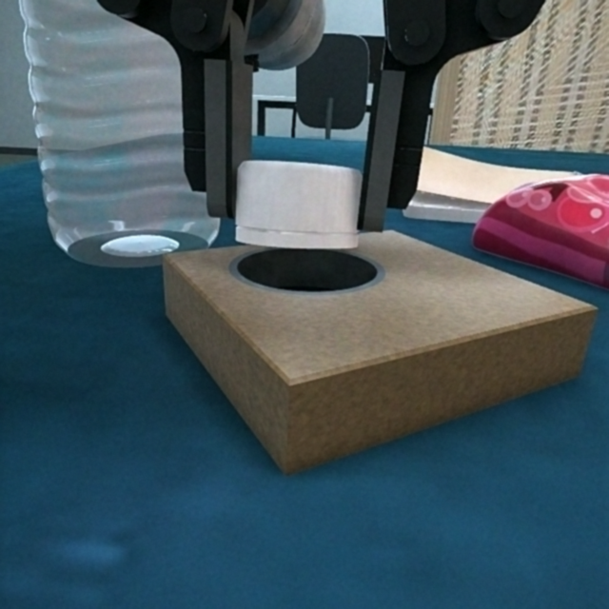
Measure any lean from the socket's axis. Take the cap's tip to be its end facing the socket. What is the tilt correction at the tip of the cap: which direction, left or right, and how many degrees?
Right, 2°
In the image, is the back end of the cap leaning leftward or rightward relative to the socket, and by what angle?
Rightward, 2°
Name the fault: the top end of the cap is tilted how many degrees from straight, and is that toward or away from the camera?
10 degrees away from the camera
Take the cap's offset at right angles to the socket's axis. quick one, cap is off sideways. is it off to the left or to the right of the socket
to the left
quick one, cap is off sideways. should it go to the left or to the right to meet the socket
to the right
